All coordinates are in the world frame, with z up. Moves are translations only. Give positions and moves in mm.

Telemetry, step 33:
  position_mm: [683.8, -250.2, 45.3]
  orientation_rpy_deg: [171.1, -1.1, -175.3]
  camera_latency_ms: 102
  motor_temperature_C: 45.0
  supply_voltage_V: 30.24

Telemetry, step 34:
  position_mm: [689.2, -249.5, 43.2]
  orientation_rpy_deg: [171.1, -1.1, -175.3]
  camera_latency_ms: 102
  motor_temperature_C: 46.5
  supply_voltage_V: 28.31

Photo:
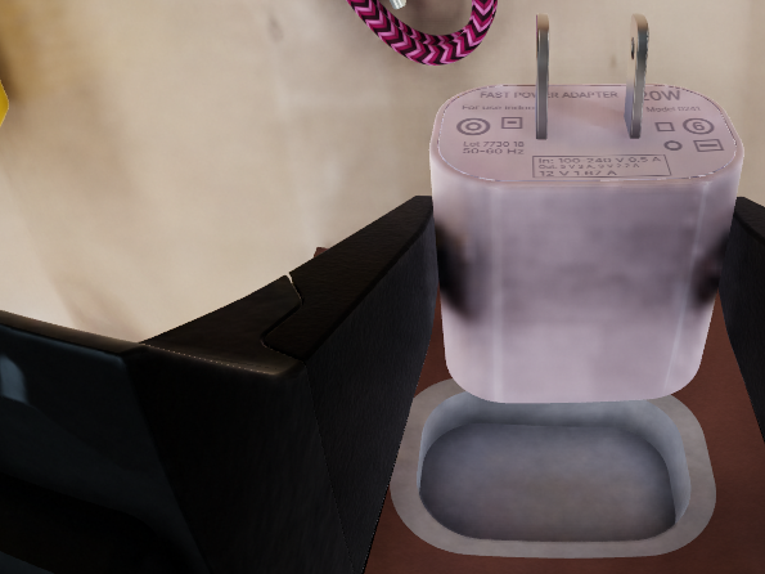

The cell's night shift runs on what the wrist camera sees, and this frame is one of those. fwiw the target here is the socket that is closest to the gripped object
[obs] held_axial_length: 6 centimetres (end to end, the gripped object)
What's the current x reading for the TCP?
689.2 mm

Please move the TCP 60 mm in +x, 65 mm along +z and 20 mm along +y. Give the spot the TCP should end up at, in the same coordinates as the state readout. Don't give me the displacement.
[749.2, -229.5, 108.2]

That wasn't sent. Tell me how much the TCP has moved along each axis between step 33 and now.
[5.4, 0.7, -2.1]

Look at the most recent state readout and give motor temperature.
46.5 C
